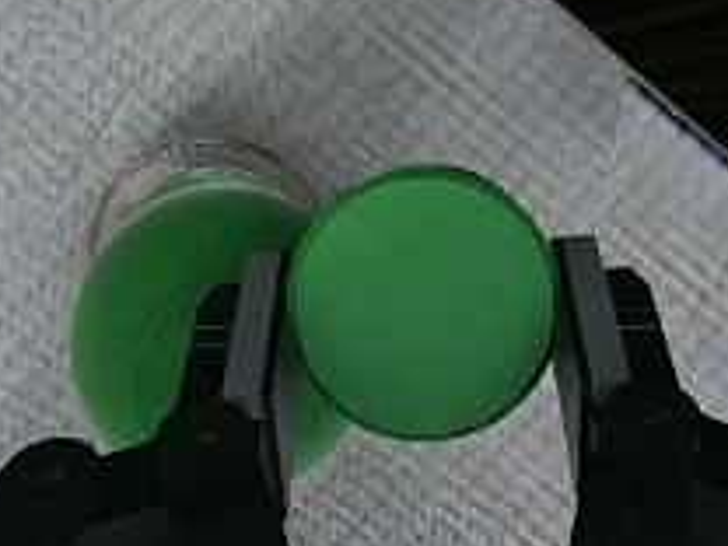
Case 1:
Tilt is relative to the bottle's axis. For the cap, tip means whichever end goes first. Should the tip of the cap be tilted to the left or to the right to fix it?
The tip should be tilted to the left.

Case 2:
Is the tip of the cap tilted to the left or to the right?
The tip is tilted to the right.

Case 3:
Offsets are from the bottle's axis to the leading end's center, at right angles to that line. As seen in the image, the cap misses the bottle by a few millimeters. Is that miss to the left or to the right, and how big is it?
To the right, 29 mm

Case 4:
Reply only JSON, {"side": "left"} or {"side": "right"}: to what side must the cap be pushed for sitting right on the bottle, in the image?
{"side": "left"}

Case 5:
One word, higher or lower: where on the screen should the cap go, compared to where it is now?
lower

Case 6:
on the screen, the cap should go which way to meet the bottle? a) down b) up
a

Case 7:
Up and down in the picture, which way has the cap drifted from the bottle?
Up
